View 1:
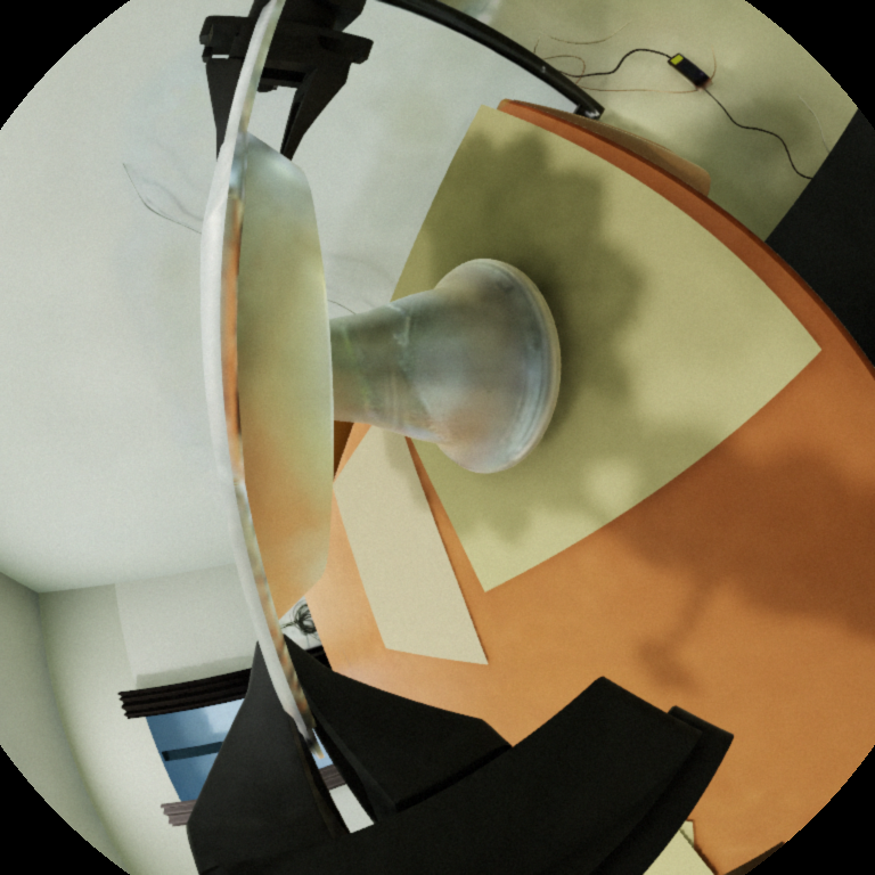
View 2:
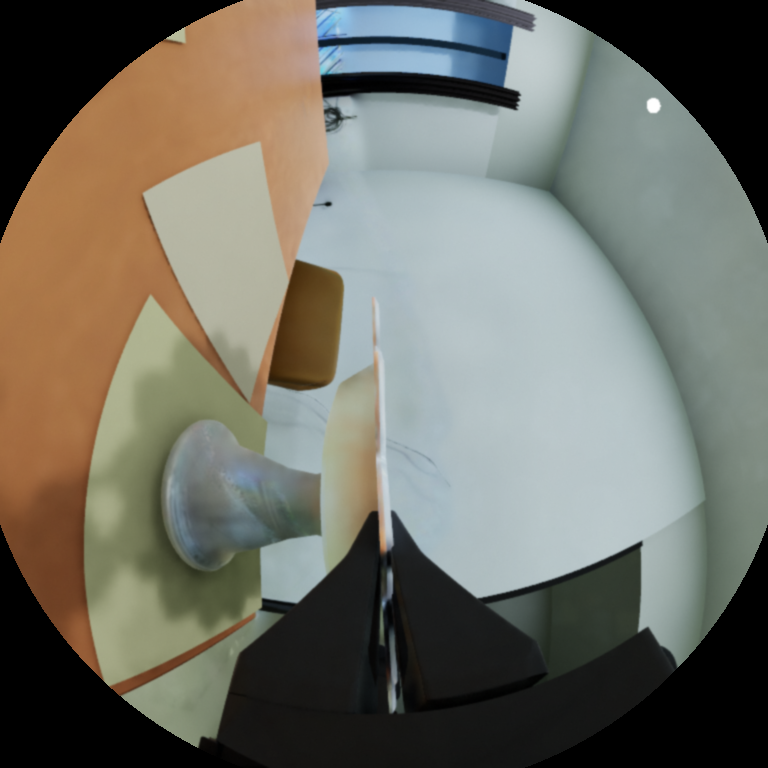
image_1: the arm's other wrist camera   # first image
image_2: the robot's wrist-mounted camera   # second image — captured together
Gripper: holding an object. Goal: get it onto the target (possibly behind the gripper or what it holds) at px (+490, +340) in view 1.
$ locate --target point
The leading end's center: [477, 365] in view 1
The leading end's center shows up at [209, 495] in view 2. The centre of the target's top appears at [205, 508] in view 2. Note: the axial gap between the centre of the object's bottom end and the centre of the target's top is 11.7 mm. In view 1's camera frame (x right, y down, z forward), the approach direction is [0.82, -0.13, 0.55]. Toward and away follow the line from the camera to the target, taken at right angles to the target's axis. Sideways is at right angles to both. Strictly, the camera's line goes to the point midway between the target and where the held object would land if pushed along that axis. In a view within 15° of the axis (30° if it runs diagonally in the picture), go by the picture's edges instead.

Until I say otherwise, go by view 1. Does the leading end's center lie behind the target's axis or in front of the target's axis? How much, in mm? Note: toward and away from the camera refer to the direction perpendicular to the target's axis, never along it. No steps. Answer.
0.3 mm behind
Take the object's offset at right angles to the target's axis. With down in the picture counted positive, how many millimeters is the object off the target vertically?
17.6 mm
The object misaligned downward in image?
Yes
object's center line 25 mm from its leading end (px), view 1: [446, 366]
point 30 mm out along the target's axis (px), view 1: [455, 338]
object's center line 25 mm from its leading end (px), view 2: [232, 498]
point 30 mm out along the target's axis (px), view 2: [231, 512]
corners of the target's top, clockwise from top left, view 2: [150, 293], [268, 422], [262, 607], [106, 688]
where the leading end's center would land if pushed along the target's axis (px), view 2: [200, 494]
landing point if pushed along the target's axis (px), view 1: [489, 365]
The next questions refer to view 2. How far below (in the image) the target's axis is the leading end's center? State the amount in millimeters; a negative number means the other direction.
-13.1
